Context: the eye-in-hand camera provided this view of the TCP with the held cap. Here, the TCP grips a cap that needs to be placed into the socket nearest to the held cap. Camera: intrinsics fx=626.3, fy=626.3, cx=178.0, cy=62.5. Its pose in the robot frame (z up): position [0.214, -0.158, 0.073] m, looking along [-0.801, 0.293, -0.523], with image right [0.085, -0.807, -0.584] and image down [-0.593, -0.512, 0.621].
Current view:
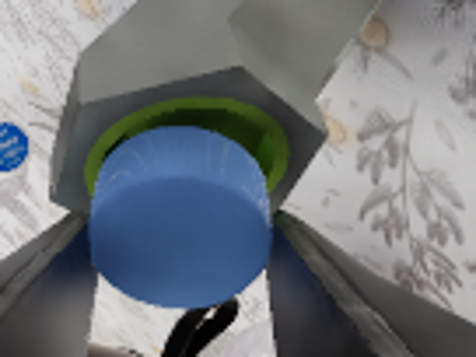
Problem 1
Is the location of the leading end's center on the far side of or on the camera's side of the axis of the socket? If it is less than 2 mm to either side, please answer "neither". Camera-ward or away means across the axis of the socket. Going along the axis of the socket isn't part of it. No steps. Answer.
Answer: neither

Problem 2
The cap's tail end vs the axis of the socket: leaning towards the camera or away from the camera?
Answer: towards

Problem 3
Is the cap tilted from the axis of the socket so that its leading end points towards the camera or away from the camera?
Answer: away

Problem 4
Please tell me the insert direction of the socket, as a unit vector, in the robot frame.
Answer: [-0.22, 0.66, -0.72]

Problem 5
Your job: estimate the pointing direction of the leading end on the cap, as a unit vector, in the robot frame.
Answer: [-0.41, 0.48, -0.78]

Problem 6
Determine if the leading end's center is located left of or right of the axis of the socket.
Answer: left

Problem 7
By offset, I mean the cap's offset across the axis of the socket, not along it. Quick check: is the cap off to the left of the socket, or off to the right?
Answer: It's off to the left.

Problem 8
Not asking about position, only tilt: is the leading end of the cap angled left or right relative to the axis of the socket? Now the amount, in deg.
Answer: right, 7 degrees

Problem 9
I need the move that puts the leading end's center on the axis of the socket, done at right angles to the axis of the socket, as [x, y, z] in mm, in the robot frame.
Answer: [-0.5, -1.8, -1.5]
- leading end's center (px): (180, 195)
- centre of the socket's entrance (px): (188, 170)
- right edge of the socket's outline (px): (274, 155)
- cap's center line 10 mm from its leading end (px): (179, 233)
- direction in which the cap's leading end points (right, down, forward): [0.03, -0.49, 0.87]
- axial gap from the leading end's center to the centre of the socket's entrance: 6.3 mm
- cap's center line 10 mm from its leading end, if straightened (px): (187, 240)
